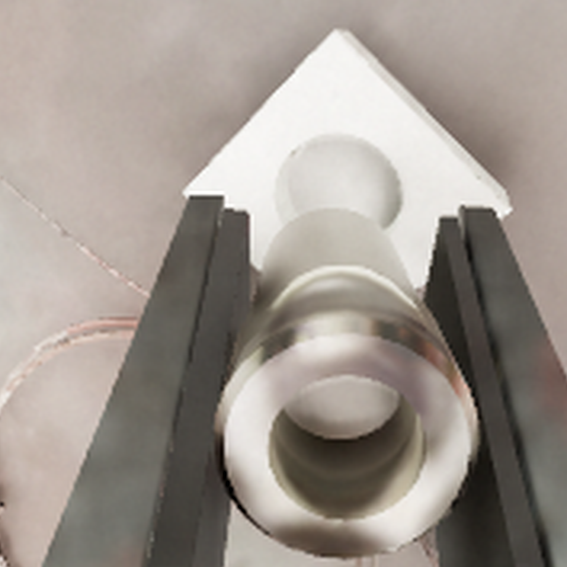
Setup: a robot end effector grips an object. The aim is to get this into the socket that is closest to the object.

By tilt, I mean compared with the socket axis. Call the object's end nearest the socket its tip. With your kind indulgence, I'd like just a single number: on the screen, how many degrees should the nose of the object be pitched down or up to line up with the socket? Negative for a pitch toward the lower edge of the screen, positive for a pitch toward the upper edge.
+2°
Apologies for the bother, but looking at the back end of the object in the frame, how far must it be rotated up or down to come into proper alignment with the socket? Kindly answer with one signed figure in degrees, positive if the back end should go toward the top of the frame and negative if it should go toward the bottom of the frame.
-2°
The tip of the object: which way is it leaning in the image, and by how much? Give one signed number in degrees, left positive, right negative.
12°
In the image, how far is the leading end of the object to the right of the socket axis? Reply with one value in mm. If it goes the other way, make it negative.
3.2
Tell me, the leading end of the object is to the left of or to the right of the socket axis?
Right
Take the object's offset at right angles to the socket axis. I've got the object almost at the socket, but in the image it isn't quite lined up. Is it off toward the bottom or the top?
bottom
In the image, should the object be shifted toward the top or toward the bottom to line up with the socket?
Toward the top
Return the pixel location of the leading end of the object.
[331, 276]
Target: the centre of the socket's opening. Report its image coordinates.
[337, 197]
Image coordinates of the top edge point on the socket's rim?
[337, 132]
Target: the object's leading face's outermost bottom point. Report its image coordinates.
[331, 341]
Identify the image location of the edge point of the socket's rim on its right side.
[403, 200]
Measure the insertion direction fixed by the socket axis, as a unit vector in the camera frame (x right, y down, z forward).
[0.22, -0.22, 0.95]
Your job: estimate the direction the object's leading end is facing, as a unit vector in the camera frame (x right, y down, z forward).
[0.01, -0.19, 0.98]
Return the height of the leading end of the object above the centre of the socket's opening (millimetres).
23.2
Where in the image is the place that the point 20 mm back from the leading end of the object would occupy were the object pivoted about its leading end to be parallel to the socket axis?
[301, 332]
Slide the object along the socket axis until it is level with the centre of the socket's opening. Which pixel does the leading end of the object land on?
[354, 233]
